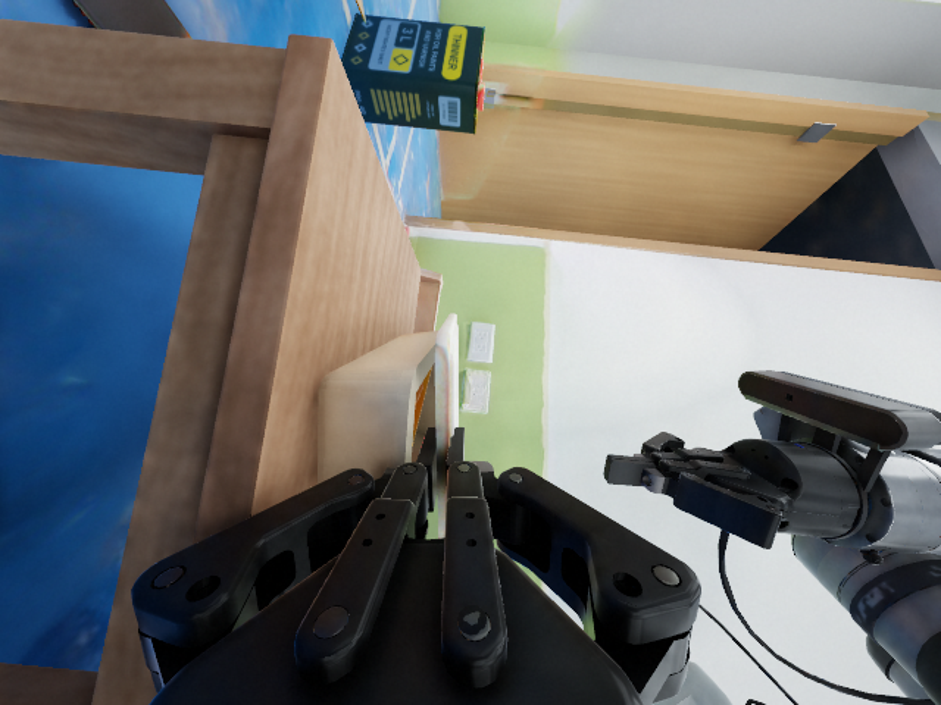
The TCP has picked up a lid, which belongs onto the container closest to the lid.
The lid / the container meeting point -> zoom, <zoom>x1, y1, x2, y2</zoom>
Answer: <zoom>190, 165, 730, 705</zoom>
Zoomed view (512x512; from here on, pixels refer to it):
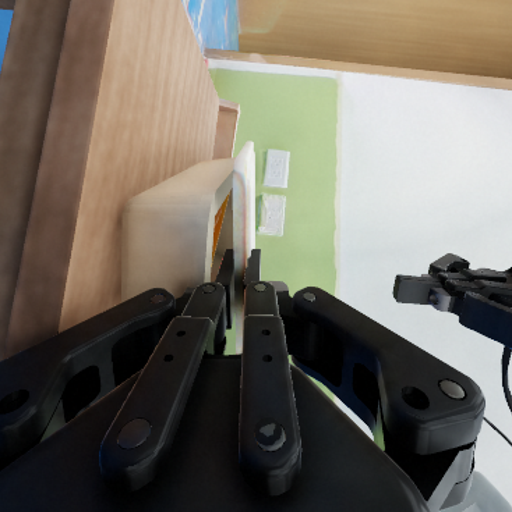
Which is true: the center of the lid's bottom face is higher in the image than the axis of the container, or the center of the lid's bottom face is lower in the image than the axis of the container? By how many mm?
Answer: higher, 14.8 mm
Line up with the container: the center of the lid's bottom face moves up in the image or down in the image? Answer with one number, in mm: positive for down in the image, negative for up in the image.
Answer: 14.8
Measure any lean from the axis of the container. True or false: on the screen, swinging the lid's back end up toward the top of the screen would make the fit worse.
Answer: True
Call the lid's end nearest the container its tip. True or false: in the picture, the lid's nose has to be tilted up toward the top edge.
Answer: True
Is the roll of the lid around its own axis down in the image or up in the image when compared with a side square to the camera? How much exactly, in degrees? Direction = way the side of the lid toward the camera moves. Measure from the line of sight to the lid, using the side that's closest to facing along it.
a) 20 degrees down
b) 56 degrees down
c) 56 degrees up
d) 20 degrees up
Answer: a
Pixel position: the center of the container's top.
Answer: (228, 243)
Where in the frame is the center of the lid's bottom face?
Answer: (244, 224)
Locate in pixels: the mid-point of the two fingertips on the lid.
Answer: (244, 266)
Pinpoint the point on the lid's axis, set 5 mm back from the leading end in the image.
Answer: (250, 224)
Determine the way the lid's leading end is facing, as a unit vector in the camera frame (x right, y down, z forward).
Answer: [-1.00, 0.00, -0.03]
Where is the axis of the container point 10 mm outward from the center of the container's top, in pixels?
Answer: (242, 245)
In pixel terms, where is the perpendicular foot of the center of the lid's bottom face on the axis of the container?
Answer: (241, 244)
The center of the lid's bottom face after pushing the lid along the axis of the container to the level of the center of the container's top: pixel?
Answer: (232, 223)
